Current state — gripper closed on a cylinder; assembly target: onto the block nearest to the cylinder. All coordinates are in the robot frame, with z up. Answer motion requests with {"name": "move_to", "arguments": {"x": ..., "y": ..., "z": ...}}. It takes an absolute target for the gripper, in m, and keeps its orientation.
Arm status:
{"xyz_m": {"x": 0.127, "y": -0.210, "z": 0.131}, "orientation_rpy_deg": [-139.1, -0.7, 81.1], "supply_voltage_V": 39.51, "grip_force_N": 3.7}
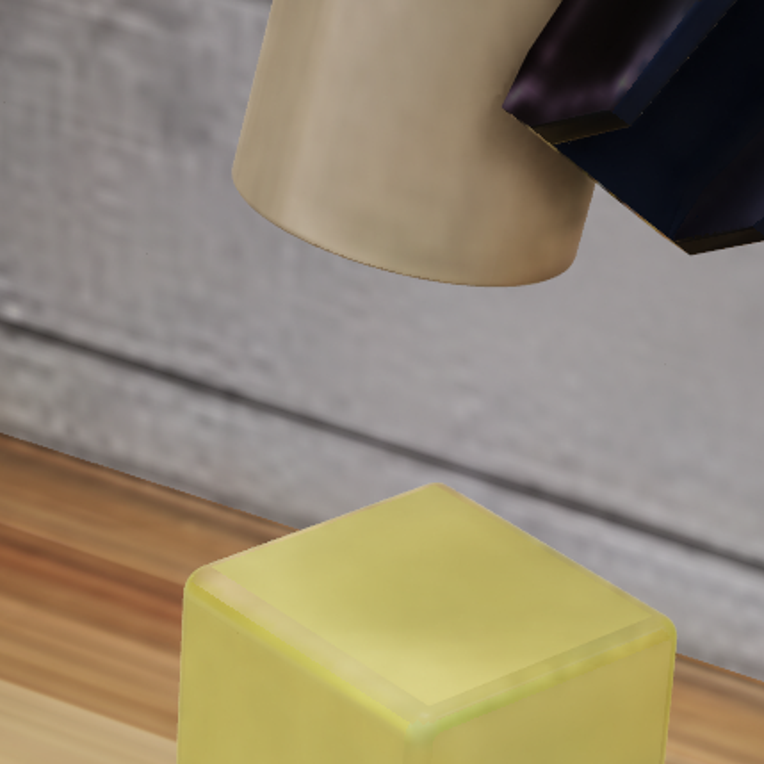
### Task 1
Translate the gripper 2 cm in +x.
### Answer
{"name": "move_to", "arguments": {"x": 0.147, "y": -0.210, "z": 0.131}}
